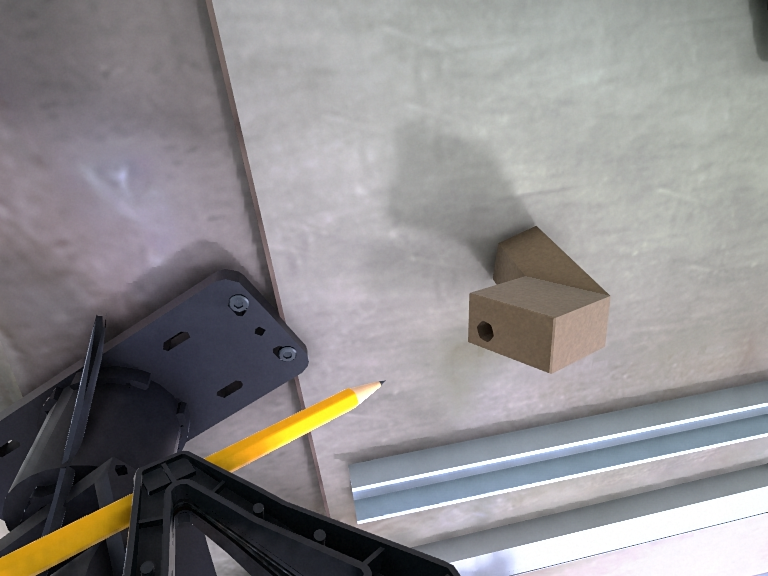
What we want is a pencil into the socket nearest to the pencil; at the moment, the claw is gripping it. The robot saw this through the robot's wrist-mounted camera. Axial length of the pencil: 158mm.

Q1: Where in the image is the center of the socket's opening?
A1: (485,331)

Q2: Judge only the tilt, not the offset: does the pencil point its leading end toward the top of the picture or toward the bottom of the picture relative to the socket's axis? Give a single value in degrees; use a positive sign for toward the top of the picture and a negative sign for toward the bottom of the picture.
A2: +4

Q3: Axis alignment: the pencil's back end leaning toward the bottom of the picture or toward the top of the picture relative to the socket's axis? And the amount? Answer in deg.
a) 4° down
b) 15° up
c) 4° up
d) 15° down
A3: a

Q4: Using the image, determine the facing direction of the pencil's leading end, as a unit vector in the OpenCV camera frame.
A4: [0.73, -0.26, 0.63]

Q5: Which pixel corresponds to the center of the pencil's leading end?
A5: (386,380)

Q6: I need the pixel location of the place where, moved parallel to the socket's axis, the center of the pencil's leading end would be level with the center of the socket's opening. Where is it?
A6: (481,342)

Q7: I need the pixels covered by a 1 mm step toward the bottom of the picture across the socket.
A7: 2.5

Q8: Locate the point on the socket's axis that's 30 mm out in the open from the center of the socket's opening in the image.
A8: (432,351)

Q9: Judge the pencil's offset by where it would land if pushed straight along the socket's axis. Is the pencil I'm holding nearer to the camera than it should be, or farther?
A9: It's farther than it should be.

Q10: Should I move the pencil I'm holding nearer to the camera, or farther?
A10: I should move it nearer.

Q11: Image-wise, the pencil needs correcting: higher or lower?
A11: Higher

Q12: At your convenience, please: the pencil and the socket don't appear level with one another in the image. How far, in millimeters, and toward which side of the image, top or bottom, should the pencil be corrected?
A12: Toward the top, 3.9 mm

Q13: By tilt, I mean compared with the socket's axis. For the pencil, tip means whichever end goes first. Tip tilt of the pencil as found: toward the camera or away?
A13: As found, the tip is tilted 2° away from the camera.

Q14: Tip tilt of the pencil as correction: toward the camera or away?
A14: As correction, the tip should be tilted 2° toward the camera.

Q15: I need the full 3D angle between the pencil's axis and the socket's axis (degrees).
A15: 5°
